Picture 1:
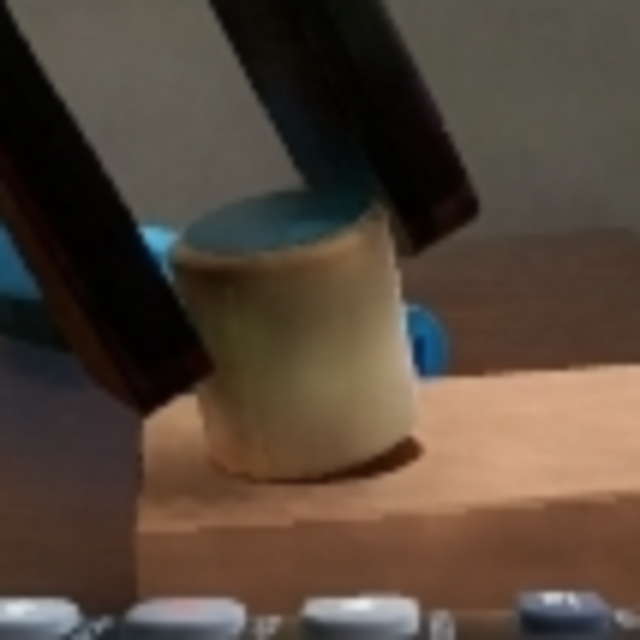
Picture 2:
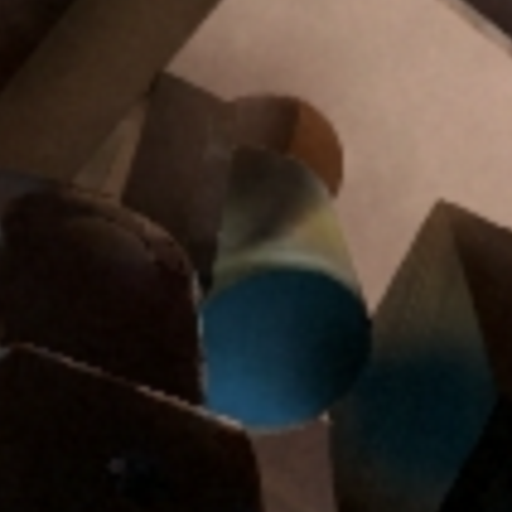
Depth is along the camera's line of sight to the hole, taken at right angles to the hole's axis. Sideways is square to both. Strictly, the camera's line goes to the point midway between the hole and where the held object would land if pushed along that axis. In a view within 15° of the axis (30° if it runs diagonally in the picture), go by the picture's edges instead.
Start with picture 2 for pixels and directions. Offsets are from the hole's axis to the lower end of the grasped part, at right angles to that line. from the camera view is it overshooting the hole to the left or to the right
to the left
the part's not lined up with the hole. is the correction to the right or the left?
to the right
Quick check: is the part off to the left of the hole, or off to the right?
It's off to the left.
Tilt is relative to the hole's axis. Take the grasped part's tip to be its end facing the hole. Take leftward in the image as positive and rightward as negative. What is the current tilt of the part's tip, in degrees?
-11°
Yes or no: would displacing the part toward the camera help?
Yes
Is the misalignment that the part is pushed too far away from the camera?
Yes
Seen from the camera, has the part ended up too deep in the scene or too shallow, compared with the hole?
Too deep
